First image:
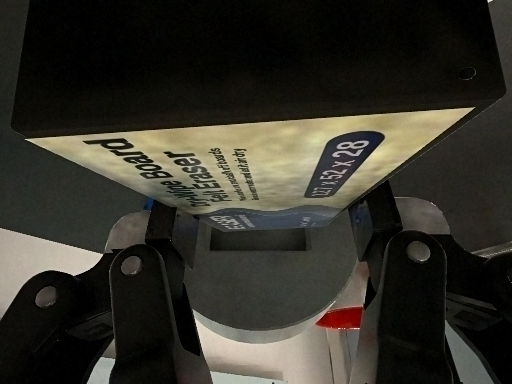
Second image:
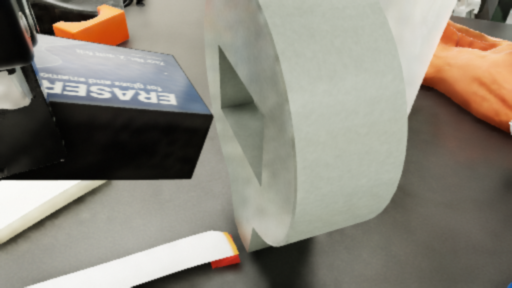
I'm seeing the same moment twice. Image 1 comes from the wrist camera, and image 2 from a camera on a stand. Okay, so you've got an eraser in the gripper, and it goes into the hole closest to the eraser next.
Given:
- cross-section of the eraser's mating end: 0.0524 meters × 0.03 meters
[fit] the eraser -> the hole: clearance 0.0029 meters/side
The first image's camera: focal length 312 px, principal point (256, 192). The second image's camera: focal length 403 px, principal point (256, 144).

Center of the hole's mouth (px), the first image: (258, 221)
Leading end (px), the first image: (272, 199)
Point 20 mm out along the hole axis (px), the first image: (259, 202)
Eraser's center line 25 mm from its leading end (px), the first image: (271, 189)
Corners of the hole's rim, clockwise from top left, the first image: (210, 194), (306, 195), (312, 251), (204, 250)
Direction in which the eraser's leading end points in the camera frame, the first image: [0.08, 0.21, 0.97]
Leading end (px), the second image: (182, 112)
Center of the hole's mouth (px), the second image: (238, 111)
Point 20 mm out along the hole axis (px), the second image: (191, 120)
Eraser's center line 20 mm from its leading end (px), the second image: (134, 108)
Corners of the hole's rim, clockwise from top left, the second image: (217, 42), (264, 116), (261, 188), (221, 108)
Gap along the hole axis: 22.6 mm
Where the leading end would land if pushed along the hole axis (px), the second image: (233, 103)
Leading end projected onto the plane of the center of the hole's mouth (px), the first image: (270, 221)
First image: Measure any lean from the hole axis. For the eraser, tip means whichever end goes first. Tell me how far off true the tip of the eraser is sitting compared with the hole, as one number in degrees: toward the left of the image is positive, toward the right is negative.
-3°
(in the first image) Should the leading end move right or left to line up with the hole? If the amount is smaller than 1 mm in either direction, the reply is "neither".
Left
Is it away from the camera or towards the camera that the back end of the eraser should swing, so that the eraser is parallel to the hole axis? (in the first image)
Away
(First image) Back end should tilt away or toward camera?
away
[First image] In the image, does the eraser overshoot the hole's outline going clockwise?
No.
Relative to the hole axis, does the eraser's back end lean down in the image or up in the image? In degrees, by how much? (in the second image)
14 degrees up
